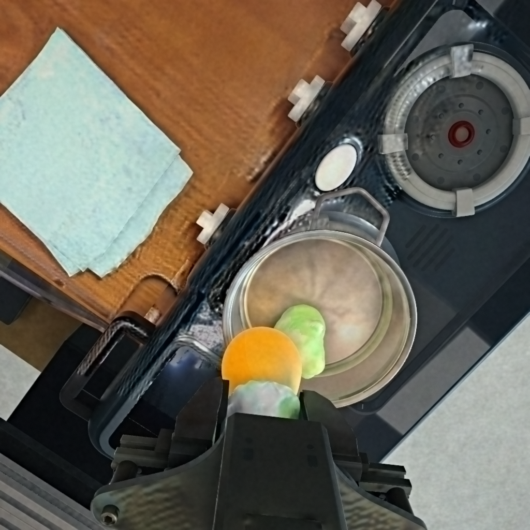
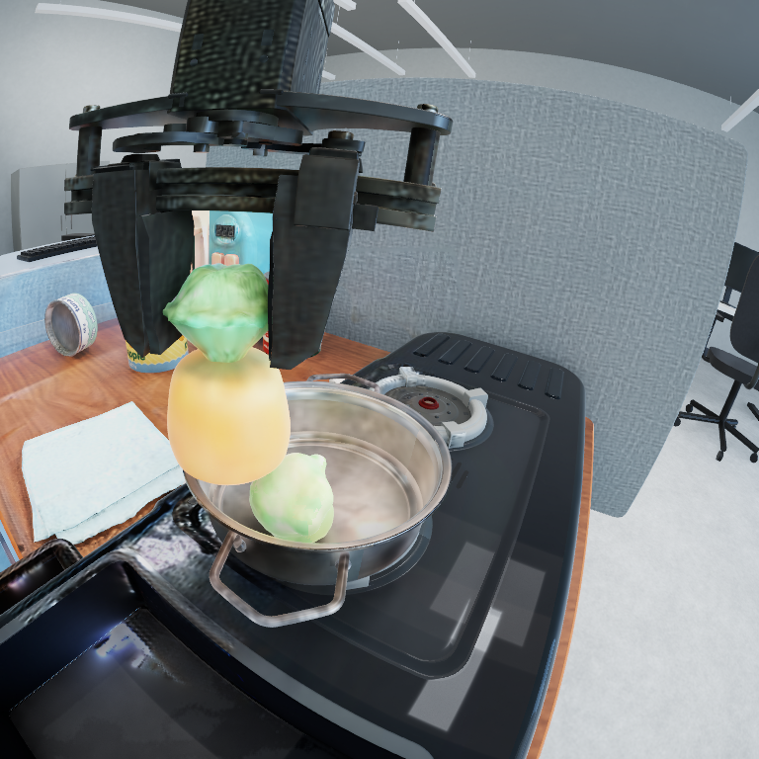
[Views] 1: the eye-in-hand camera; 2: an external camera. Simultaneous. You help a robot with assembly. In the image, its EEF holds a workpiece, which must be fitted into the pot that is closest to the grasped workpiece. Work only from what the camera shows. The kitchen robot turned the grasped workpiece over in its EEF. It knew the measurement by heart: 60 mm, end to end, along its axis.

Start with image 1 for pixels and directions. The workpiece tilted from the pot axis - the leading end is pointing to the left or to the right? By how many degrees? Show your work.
Leading end at (261, 358)
30 mm back along its center line: (261, 391)
If it were straight, that would be at (260, 390)
The difference has a component of 1.3 px to the right
At about 2.24 px/mm, that's 1.3 / 2.24 = 0.6 mm
Its rear end leans asin(0.6 / 30) = 1° that way, so its leading end points to the left
Answer: Left, 1 degree
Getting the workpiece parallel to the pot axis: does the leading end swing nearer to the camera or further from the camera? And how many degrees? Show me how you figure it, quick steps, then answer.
Leading end at (261, 358)
30 mm back along its center line: (261, 391)
If it were straight, that would be at (260, 390)
The difference has a component of 0.9 px further from the camera
At about 1.99 px/mm, that's 0.9 / 1.99 = 0.5 mm
Its rear end leans asin(0.5 / 30) = 1° that way, so its leading end points nearer to the camera
Answer: Further, 1 degree
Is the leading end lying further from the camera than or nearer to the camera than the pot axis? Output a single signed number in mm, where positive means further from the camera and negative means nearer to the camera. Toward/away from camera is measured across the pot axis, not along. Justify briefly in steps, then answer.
Image 1: leading end at (261, 358), pot at (319, 325)
Image 2: leading end at (230, 449), pot at (318, 443)
Let g be the gap along the axis, d the offset away from image 1's camera, and s the offset to the right in image 1
s ≈ -30.9 mm
In image 1 it looks 9.9 mm out along the axis: 0.41 g + 0.9 d + 0.14 s = 9.9
In image 2 it looks -3.8 mm out along the axis: 0.81 g - 0.58 d + 0.09 s = -3.8
Solving: g = 7.6 mm, d = 12.4 mm
Answer: +12.4
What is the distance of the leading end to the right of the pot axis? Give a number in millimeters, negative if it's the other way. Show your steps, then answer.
Leading end at (261, 358), pot at (319, 325)
Gap along the axis ≈ 7.6 mm
Pushed straight in, it lands at (261, 352)
Its miss has a component of 59.7 px to the left
Scale that way ≈ 1.93 px/mm
Offset = 59.7 / 1.93 = 30.9 mm
Answer: -30.9
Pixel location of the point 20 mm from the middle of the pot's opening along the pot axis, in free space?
(323, 342)
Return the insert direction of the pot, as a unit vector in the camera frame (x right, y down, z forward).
[0.01, -0.27, 0.96]
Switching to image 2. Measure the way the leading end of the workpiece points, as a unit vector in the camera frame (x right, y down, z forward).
[-0.14, 0.88, 0.45]
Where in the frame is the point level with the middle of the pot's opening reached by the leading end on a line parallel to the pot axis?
(232, 467)
